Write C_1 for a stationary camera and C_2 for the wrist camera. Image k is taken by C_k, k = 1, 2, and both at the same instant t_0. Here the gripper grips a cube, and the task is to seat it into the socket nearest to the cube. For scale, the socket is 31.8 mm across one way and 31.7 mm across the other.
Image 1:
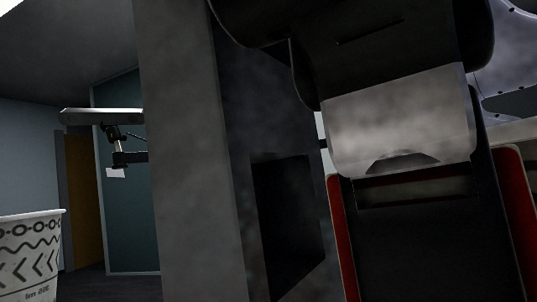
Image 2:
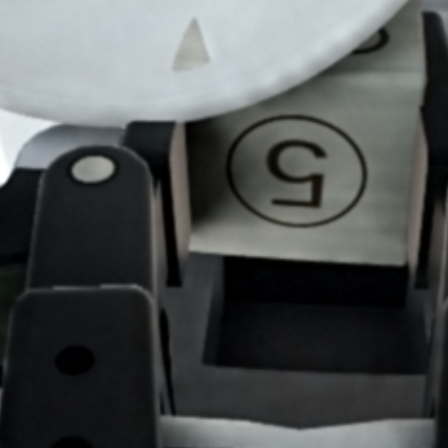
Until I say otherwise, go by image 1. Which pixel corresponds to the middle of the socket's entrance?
(293, 213)
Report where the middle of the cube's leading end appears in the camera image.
(355, 237)
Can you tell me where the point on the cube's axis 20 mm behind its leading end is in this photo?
(454, 233)
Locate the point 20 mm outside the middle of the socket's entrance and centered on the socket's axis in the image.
(374, 206)
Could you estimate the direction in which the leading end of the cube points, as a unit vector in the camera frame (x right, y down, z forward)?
[-0.85, 0.20, 0.49]
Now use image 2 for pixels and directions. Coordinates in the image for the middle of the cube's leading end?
(303, 192)
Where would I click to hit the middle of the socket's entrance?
(317, 293)
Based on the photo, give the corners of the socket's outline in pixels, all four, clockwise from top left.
(222, 221), (415, 230), (430, 375), (200, 365)
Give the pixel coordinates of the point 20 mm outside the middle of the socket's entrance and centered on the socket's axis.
(324, 190)
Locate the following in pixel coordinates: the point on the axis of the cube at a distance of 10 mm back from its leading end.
(304, 137)
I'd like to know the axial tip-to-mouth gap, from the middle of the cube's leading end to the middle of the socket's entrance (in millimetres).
14
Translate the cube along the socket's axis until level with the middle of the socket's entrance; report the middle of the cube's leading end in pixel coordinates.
(300, 261)
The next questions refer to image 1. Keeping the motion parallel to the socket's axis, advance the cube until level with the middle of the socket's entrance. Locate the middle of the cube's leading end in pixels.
(302, 239)
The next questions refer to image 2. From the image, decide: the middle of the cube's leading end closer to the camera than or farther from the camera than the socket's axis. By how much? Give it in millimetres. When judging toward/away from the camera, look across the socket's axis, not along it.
7 mm farther
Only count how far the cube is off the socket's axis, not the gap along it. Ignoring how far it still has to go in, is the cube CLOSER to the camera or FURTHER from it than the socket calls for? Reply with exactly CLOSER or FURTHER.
FURTHER
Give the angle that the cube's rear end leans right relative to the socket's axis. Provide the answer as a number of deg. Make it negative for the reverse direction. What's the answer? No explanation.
-1
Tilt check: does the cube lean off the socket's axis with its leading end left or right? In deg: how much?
1 degree right
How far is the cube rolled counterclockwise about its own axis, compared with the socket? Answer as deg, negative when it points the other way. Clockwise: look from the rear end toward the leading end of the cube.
-3
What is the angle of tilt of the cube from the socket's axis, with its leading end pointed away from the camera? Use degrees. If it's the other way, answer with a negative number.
1
